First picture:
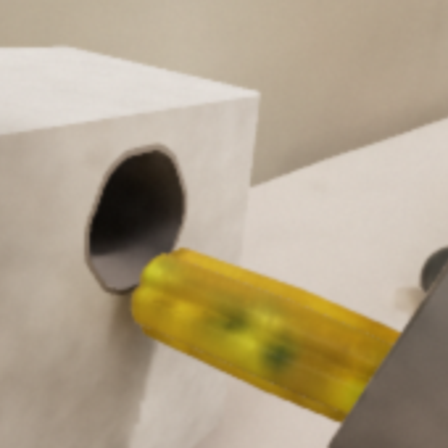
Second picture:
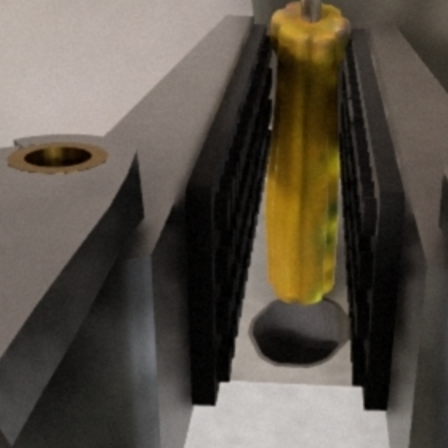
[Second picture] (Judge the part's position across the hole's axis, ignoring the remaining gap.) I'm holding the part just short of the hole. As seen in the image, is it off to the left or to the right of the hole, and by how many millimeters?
To the right, 1.2 mm
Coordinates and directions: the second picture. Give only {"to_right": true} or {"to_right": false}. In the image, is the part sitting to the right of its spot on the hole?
{"to_right": true}
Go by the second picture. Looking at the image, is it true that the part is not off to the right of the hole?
No
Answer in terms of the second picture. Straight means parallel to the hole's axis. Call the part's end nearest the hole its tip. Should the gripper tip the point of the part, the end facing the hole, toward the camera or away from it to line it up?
Toward the camera
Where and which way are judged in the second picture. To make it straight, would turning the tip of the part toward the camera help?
Yes
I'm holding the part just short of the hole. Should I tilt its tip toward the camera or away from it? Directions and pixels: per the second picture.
Toward the camera.
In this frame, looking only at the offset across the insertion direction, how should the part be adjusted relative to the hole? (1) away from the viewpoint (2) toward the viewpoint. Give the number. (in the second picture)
2
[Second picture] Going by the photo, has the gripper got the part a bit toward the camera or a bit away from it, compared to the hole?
A bit away from the camera, 8.6 mm.
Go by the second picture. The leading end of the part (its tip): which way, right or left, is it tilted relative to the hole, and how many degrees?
Left, 6.3°
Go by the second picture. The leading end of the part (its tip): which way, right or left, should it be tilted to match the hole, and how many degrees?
Right, 6.3°
